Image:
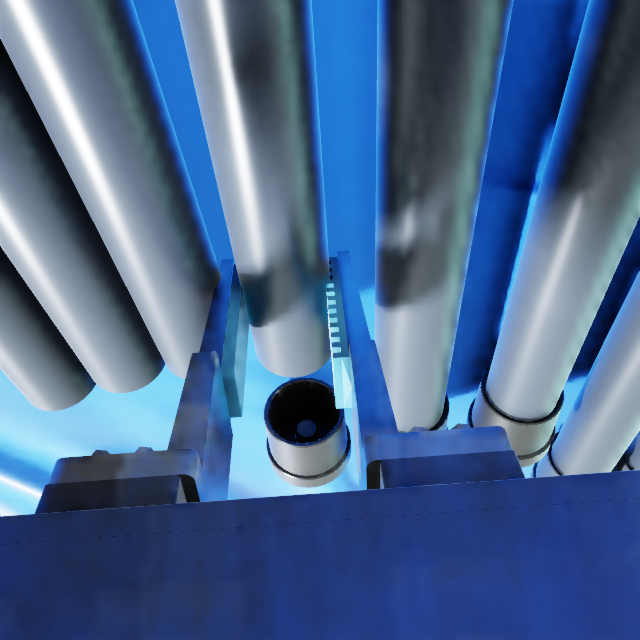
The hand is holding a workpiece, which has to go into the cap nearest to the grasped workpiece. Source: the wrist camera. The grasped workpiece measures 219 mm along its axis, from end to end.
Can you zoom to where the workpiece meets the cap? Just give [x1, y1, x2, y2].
[110, 150, 500, 540]
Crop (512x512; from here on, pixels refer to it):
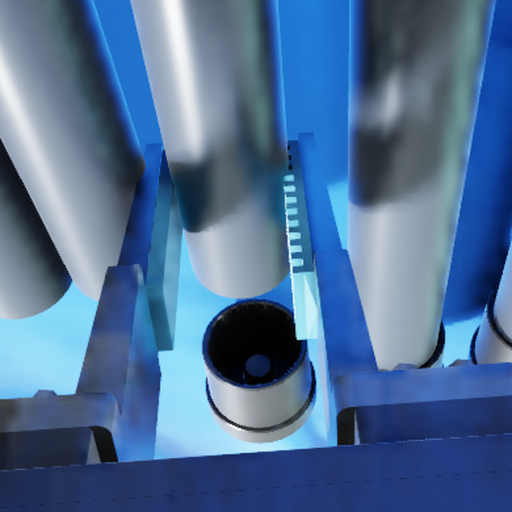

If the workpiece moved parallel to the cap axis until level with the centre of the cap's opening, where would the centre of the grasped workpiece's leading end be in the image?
x=255, y=336

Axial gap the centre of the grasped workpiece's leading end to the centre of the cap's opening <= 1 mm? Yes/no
No

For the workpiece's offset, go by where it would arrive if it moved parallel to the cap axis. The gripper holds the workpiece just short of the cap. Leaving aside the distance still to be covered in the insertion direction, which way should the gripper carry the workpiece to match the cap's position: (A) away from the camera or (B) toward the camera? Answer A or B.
B

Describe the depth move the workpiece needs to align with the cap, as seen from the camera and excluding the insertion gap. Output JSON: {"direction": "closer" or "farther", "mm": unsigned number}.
{"direction": "closer", "mm": 1.7}

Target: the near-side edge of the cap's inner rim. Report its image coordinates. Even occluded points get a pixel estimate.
x=260, y=383

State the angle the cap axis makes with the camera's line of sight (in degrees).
30

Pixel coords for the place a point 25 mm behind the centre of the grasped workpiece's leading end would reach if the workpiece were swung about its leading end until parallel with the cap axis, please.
x=232, y=190

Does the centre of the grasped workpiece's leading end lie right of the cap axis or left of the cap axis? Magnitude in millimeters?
0.5 mm right

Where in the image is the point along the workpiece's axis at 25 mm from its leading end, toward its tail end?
x=233, y=190

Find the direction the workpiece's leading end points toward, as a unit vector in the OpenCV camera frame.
[0.06, 0.61, 0.79]

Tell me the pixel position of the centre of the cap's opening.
x=254, y=342

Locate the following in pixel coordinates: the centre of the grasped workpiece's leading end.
x=242, y=256
